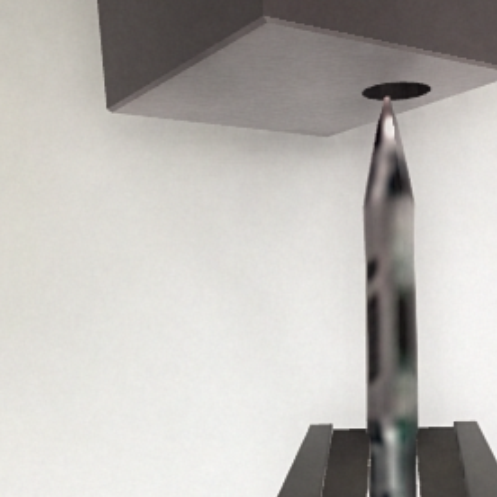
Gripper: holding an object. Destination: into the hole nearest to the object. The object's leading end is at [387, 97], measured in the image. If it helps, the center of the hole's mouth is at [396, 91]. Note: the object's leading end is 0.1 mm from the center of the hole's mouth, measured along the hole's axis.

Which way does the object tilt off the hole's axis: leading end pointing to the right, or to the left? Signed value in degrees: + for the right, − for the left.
1
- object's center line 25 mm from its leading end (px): [389, 238]
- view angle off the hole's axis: 76°
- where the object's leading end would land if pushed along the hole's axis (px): [387, 96]
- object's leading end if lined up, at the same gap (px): [396, 91]
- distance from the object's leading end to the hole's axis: 3.7 mm
